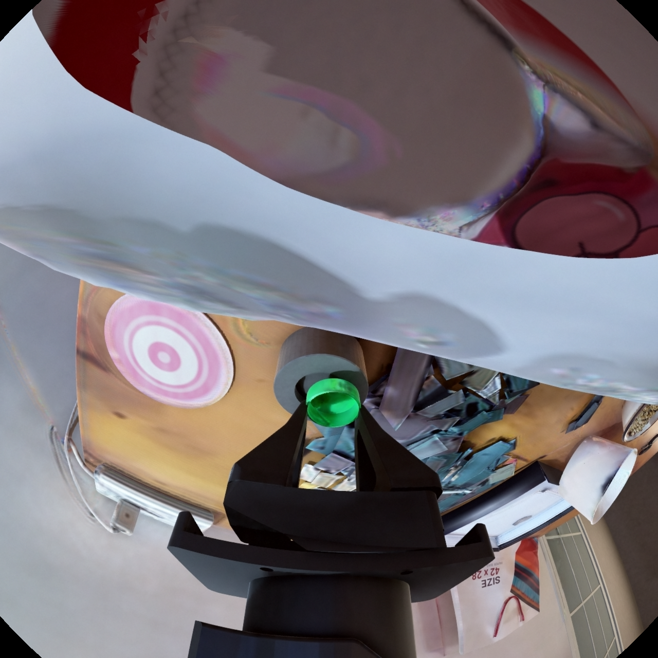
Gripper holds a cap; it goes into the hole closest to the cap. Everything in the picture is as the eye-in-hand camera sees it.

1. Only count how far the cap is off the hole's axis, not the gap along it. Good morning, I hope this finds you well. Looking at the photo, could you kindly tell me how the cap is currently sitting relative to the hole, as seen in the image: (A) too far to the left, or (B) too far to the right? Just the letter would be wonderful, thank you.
B
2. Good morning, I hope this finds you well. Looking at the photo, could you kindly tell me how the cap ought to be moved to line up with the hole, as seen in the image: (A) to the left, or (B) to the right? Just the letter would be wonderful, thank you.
A
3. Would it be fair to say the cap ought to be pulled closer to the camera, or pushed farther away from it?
pushed
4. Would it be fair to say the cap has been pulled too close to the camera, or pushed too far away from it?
pulled
